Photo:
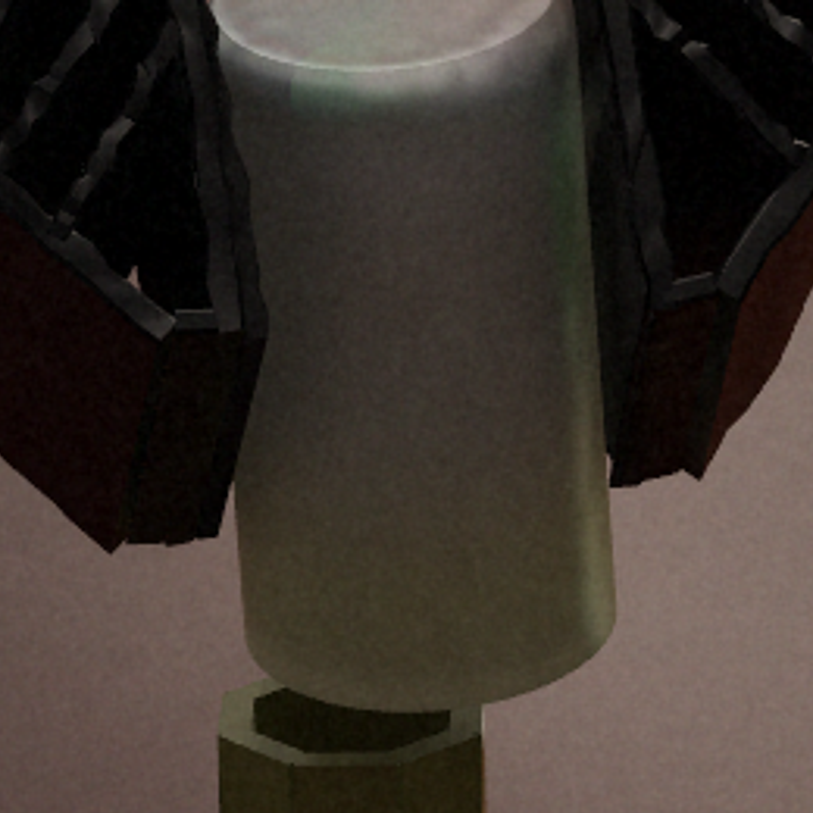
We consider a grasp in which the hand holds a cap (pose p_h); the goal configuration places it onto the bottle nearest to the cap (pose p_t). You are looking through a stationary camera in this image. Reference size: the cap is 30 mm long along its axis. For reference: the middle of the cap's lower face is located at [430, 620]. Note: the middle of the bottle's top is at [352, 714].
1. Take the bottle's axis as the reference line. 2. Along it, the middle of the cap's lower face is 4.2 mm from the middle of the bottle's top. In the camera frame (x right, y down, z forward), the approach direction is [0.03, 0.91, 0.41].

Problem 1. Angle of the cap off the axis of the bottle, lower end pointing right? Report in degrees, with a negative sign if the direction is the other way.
2.7

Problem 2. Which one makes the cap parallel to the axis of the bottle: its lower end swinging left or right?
Left

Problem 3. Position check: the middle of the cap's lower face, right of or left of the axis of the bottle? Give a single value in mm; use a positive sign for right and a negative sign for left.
3

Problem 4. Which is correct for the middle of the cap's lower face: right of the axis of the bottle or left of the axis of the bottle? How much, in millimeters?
Right, 3 mm

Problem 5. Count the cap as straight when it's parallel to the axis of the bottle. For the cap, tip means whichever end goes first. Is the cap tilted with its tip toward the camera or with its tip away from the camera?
It's tilted 6.6° with its tip away from the camera.

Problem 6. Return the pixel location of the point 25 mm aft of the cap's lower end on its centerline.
[392, 102]

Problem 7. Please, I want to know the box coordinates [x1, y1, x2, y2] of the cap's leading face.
[245, 531, 616, 712]

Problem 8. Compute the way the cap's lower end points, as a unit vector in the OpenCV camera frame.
[0.08, 0.86, 0.51]

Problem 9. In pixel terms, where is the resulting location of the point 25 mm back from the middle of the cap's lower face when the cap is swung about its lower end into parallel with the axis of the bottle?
[419, 75]

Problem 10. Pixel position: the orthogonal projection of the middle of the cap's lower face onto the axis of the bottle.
[350, 625]

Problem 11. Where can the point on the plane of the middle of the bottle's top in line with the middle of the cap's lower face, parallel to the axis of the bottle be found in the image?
[432, 709]
